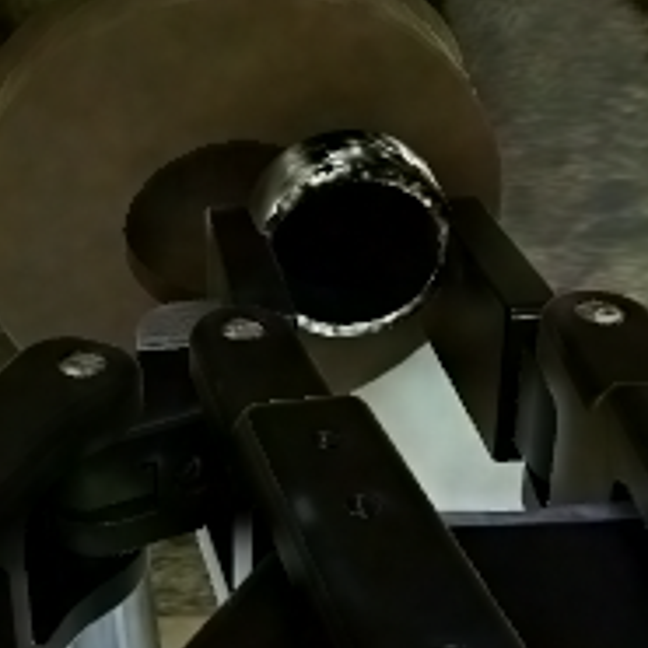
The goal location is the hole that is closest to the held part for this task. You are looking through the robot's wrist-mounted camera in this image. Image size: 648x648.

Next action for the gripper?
Tilt the held part's back end 3° to the far side, pivoting on its leading end. Shift the held part 16 mm left. Then guide it straight in.
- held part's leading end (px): (339, 214)
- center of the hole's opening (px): (233, 235)
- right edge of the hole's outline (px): (342, 206)
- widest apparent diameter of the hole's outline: 223 px
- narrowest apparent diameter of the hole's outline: 177 px
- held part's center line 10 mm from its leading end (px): (352, 251)
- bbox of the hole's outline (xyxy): [123, 140, 344, 320]
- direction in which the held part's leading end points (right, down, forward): [0.01, -0.53, 0.85]
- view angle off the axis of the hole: 36°
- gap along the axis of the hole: 3 mm
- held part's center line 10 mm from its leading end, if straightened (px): (354, 254)
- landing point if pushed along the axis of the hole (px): (336, 203)
